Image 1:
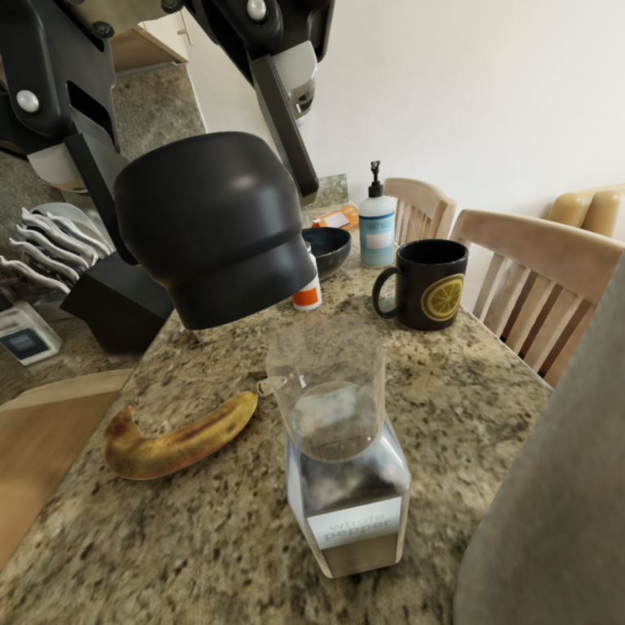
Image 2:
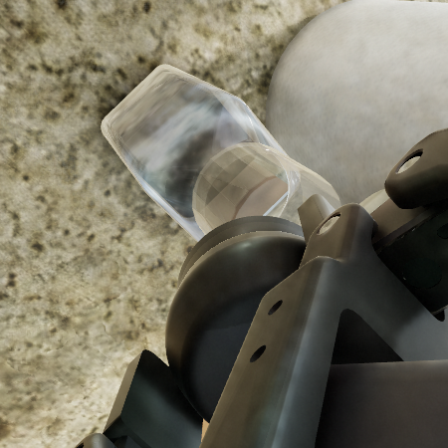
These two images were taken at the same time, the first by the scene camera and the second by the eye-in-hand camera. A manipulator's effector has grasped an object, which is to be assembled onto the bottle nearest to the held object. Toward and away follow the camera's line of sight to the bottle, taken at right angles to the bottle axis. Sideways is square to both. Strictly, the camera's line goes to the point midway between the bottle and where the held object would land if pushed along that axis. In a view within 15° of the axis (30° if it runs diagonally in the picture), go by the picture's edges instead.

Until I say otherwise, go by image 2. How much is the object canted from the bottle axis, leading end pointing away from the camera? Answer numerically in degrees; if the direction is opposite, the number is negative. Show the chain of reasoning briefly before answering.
Leading end at [257, 291]
10 mm back along its center line: [261, 306]
If it were straight, that would be at [271, 307]
The difference has a component of 7.0 px towards the camera
At about 2.8 px/mm, that's 7.0 / 2.8 = 2.5 mm
Its back end leans asin(2.5 / 10) = 14° that way, so its leading end points away from the camera
=> +14
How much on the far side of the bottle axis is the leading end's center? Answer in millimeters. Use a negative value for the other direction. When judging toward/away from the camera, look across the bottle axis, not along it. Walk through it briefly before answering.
Image 2: leading end at [257, 291], bottle at [289, 233]
Image 1: leading end at [252, 295], bottle at [322, 348]
Let g be the gap along the axis, d the offset away from image 2's camera, and s the offset downward in image 2
s ≈ 20.2 mm
In image 2 it looks 3.9 mm out along the axis: 0.57 g + 0.82 d - 0.07 s = 3.9
In image 1 it looks 21.9 mm out along the axis: 0.74 g - 0.67 d - 0.04 s = 21.9
Solving: g = 22.4 mm, d = -9.1 mm
=> -9.1
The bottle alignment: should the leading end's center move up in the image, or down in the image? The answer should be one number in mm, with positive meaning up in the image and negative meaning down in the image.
+20.2
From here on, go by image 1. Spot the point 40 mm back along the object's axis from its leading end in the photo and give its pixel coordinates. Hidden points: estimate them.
[197, 173]
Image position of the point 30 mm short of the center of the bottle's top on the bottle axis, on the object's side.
[310, 275]
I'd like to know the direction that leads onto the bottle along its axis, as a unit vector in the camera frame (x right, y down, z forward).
[0.15, 0.82, 0.56]
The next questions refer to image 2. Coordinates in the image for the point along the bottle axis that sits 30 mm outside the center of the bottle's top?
[333, 271]
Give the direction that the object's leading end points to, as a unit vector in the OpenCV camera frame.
[-0.11, -0.30, 0.95]
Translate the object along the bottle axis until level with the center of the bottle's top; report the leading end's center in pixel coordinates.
[230, 260]
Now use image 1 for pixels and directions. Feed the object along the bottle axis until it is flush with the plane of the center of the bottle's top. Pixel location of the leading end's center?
[268, 344]
